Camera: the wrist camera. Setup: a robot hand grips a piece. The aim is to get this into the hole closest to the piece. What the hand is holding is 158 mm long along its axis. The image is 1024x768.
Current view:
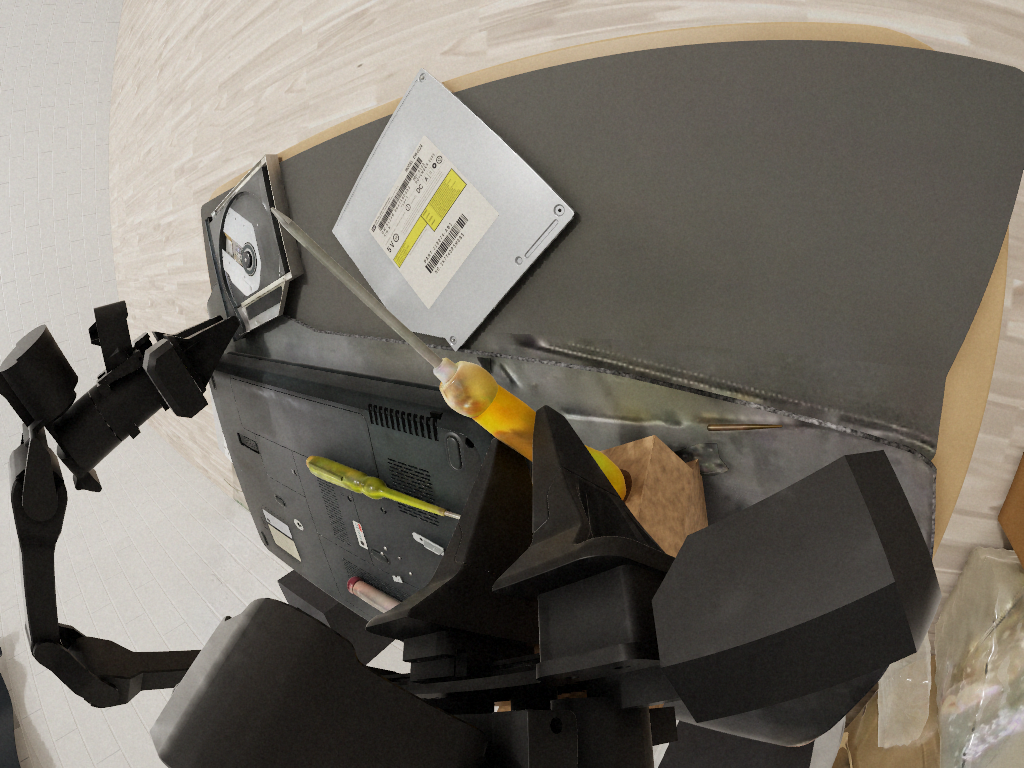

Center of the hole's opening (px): (609, 492)
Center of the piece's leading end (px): (614, 496)
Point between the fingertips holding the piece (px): (527, 429)
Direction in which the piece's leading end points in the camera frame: [0.73, 0.59, 0.35]
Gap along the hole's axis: 0.002 m
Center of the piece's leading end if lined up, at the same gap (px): (606, 490)
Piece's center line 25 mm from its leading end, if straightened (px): (571, 465)
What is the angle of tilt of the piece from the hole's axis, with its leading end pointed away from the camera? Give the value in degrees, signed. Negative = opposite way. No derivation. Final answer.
0
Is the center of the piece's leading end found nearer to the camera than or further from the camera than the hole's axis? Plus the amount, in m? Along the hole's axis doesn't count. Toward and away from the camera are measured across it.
0.007 m nearer
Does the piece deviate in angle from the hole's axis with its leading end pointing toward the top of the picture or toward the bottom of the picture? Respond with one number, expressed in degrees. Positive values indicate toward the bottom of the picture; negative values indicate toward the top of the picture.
1
